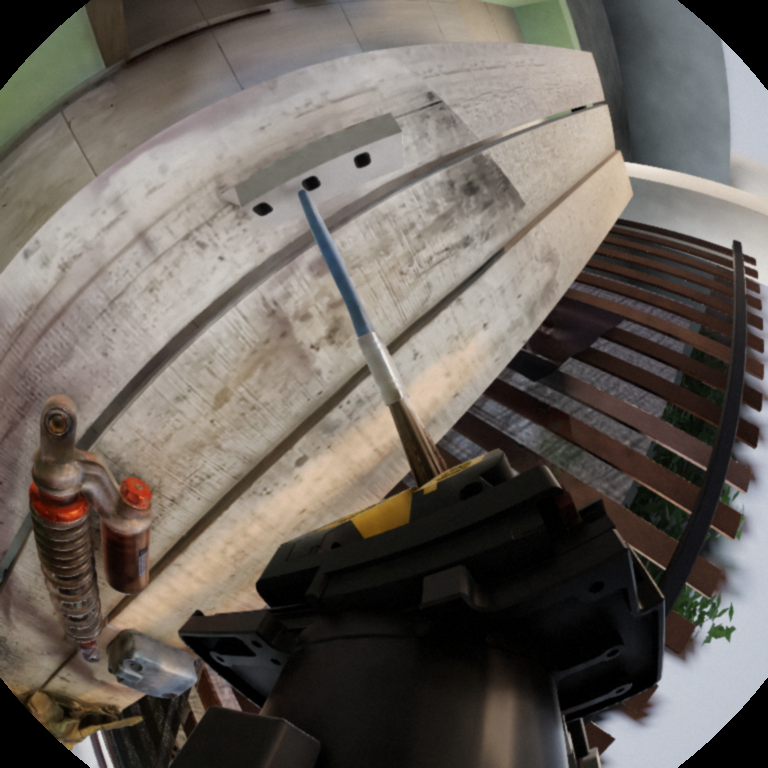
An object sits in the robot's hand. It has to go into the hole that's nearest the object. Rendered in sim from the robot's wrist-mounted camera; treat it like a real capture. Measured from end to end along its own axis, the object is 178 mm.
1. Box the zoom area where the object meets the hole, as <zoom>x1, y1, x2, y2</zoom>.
<zoom>270, 150, 370, 250</zoom>
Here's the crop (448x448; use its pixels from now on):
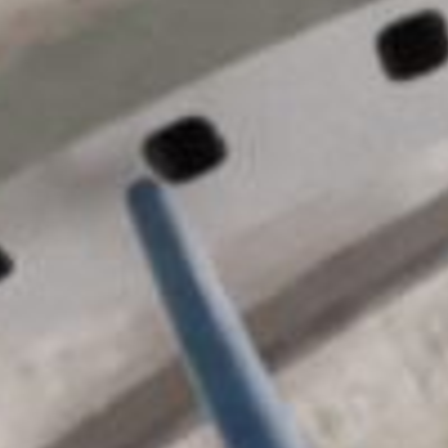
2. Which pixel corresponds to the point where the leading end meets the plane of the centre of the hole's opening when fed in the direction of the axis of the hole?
[133, 167]
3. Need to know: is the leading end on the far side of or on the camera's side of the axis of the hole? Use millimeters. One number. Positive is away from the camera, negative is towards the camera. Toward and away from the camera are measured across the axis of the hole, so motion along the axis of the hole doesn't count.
-2
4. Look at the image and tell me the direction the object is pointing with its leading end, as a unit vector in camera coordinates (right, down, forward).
[-0.41, -0.90, 0.11]
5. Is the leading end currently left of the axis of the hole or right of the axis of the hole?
Left
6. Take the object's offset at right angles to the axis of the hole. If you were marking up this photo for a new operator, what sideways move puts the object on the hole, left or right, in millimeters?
Right, 7 mm
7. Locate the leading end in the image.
[140, 183]
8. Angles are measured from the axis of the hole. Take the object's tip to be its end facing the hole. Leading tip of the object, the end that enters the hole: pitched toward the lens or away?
Away
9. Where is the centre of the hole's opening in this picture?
[185, 150]
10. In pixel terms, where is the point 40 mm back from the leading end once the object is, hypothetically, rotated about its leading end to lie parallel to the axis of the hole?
[246, 427]
